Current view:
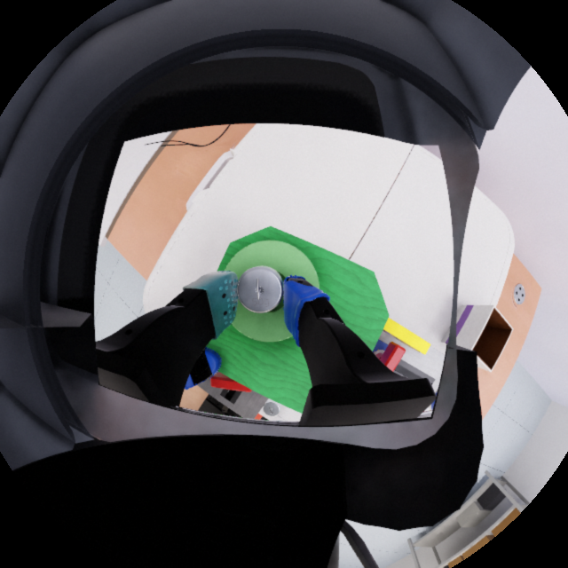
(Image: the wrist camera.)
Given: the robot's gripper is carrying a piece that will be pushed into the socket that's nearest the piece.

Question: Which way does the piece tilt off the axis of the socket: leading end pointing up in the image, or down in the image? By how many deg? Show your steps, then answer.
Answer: Leading end at [262, 286]
20 mm back along its center line: [258, 291]
If it were straight, that would be at [253, 284]
The difference has a component of 7.3 px down in the image
At about 2.02 px/mm, that's 7.3 / 2.02 = 3.6 mm
Its rear end leans asin(3.6 / 20) = 10° that way, so its leading end points up in the image
So: up, 10 deg
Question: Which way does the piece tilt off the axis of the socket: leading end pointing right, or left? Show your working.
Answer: Leading end at [262, 286]
20 mm back along its center line: [258, 291]
If it were straight, that would be at [253, 284]
The difference has a component of 4.9 px right
At about 1.95 px/mm, that's 4.9 / 1.95 = 2.5 mm
Its rear end leans asin(2.5 / 20) = 7° that way, so its leading end points left
So: left
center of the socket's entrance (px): [267, 290]
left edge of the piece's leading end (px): [241, 287]
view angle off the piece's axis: 9 deg
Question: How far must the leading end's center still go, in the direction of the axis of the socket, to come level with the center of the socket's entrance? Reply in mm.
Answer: Hard to tell from nearly end-on: probably 8 to 24 mm. A look from the side would settle it.
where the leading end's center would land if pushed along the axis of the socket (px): [268, 288]
